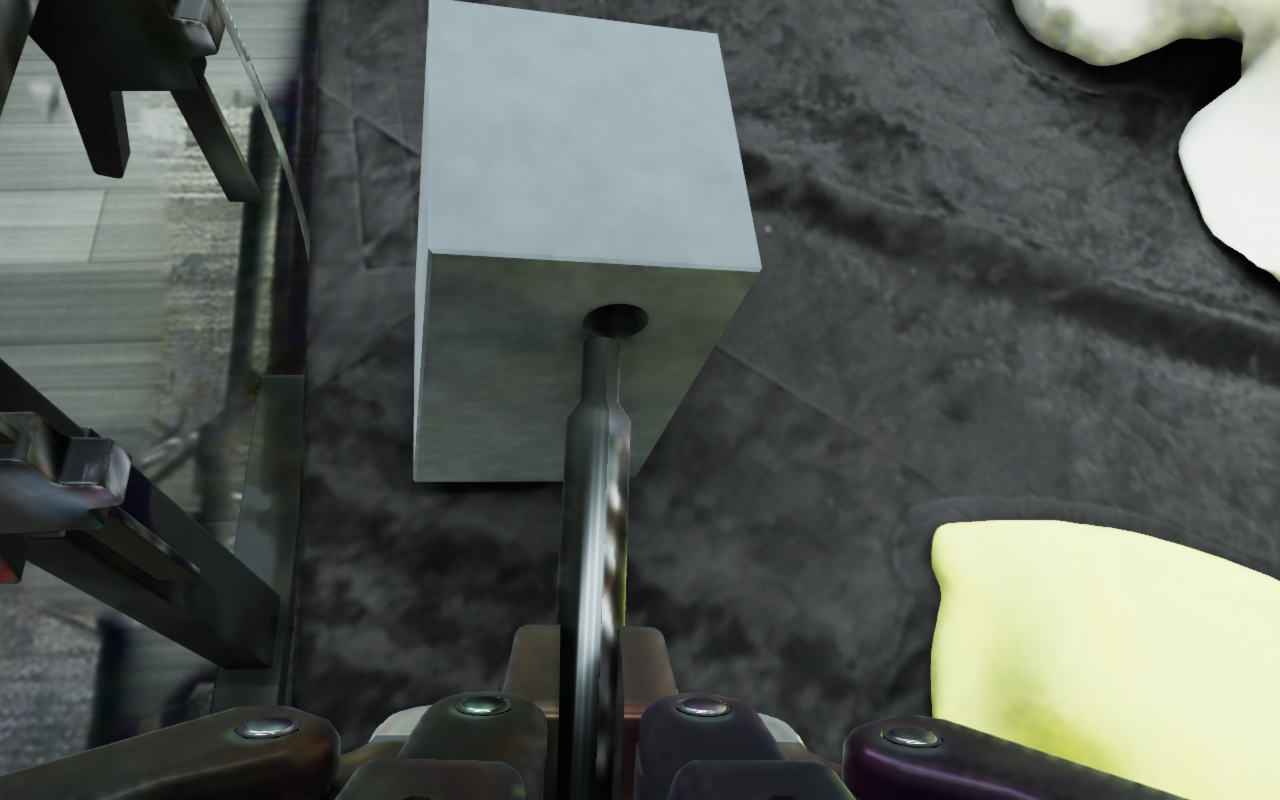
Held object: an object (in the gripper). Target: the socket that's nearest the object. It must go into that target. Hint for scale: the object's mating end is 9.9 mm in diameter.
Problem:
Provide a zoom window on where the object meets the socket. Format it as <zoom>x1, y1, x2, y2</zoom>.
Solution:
<zoom>410, 270, 710, 570</zoom>
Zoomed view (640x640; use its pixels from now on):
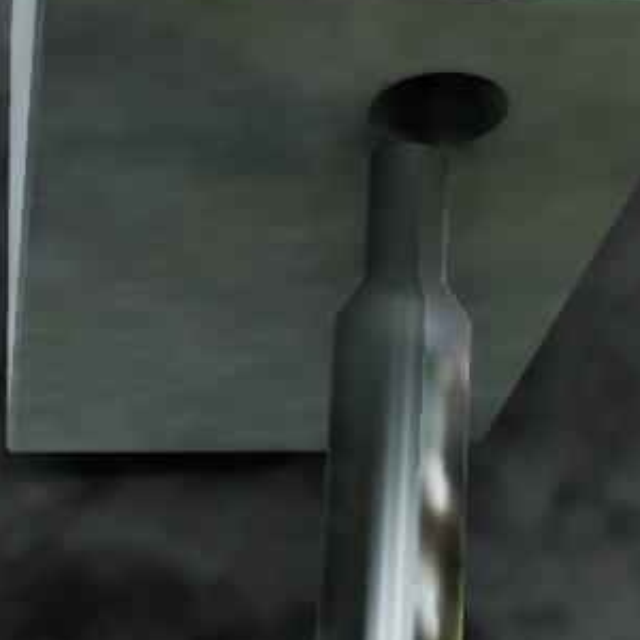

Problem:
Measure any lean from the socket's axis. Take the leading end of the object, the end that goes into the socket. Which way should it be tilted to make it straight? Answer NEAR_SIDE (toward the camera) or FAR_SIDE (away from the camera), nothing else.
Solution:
FAR_SIDE

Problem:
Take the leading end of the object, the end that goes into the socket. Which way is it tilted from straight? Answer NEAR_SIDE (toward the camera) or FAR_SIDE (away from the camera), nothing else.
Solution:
NEAR_SIDE

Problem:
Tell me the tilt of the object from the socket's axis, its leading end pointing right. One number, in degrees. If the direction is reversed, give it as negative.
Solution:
7

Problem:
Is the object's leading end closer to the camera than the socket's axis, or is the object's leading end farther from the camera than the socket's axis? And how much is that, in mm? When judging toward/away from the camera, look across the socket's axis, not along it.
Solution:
Farther, 3 mm

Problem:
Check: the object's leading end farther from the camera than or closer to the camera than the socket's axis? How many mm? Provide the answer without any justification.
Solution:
Farther, 3 mm
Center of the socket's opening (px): (438, 110)
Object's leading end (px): (409, 158)
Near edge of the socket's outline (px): (435, 72)
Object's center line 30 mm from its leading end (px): (392, 552)
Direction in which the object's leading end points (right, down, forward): [0.02, -0.94, 0.33]
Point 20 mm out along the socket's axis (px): (463, 354)
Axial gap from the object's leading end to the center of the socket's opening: 2 mm
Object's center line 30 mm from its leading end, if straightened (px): (444, 537)
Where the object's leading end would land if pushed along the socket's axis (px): (406, 133)
